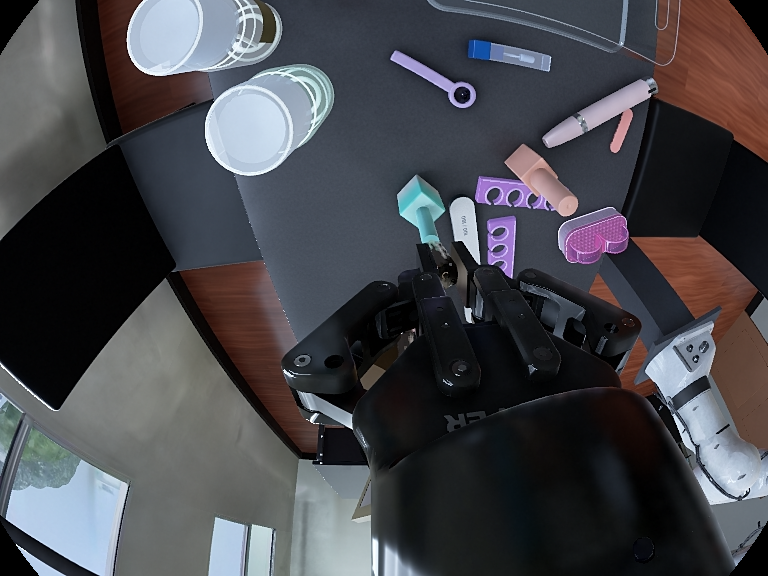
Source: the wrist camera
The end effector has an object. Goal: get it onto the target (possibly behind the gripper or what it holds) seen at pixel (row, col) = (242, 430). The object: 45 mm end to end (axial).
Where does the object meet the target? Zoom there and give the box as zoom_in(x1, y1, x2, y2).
zoom_in(380, 210, 490, 320)
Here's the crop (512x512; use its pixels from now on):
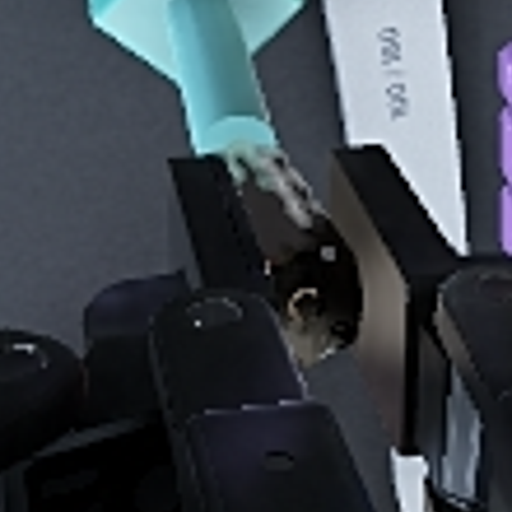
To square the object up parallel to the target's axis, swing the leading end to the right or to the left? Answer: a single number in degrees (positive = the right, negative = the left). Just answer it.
5
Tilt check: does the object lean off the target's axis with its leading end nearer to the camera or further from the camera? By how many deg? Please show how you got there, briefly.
Leading end at (244, 190)
30 mm back along its center line: (283, 262)
If it were straight, that would be at (279, 332)
The difference has a component of 58.4 px nearer to the camera
At about 6.11 px/mm, that's 58.4 / 6.11 = 9.6 mm
Its back end leans asin(9.6 / 30) = 19° that way, so its leading end points further from the camera
Final answer: 19° further
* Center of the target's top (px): (236, 150)
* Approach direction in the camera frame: [-0.03, -0.68, 0.73]
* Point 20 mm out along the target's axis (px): (257, 233)
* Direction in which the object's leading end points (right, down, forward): [-0.01, -0.40, 0.92]
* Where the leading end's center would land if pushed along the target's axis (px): (233, 150)
